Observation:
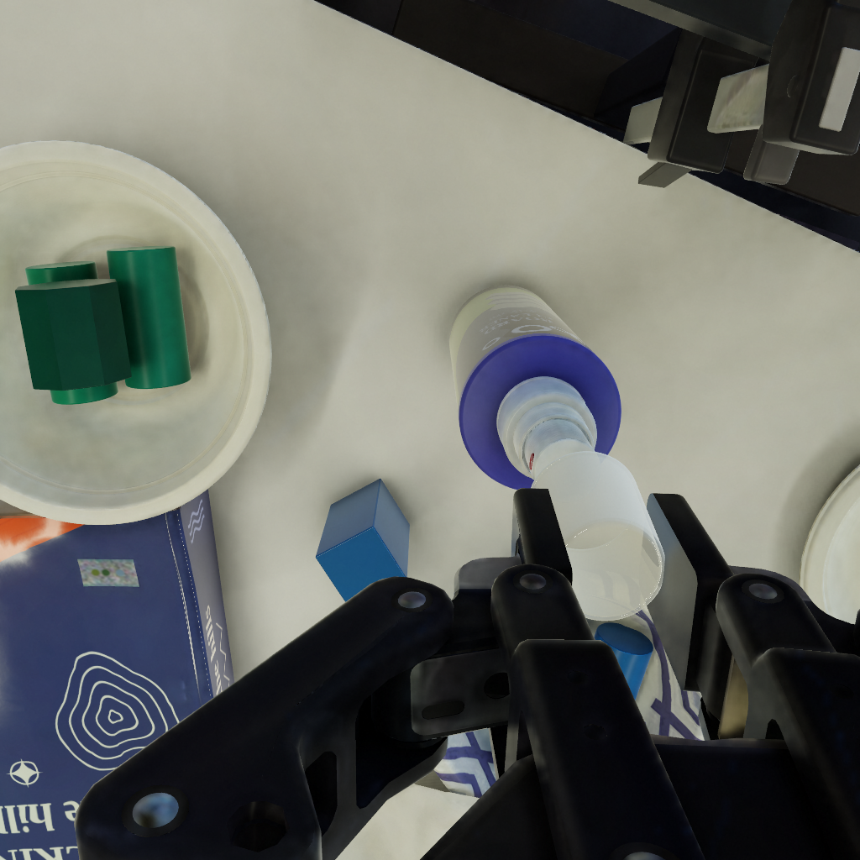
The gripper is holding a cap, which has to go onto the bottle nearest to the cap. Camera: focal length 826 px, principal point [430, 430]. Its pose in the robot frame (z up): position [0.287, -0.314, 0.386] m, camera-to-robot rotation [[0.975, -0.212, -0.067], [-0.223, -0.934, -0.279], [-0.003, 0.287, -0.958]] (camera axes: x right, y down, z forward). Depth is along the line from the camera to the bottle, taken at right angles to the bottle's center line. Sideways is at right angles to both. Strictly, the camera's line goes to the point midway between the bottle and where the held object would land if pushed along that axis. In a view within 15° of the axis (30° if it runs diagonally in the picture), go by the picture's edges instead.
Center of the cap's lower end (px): [583, 502]
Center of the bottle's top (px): [567, 472]
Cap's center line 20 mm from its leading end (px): [598, 544]
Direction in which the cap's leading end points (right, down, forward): [0.02, -0.33, 0.94]
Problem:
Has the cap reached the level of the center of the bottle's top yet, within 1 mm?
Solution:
No
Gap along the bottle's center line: 26.0 mm
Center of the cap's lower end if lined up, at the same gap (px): [585, 511]
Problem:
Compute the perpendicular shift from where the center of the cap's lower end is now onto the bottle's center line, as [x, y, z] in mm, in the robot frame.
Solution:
[0.1, -2.2, 0.0]
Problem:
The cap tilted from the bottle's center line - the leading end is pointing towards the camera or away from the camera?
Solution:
Towards
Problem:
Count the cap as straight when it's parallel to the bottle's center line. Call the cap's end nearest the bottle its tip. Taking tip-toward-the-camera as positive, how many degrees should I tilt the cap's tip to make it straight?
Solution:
-2 degrees
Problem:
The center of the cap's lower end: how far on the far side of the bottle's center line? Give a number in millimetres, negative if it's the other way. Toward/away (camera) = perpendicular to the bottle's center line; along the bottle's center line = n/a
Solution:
-2.2
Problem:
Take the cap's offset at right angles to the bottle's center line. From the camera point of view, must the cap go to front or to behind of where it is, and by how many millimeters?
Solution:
To behind, 2.2 mm
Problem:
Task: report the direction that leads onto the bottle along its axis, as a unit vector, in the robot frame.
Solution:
[0.00, 0.00, -1.00]
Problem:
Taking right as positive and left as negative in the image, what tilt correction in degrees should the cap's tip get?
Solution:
-2°
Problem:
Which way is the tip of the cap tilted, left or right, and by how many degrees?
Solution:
Right, 2 degrees
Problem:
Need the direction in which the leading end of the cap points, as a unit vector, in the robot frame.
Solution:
[0.03, 0.04, -1.00]
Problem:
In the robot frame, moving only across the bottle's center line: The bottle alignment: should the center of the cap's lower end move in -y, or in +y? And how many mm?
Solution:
2.2 mm -y
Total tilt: 3°
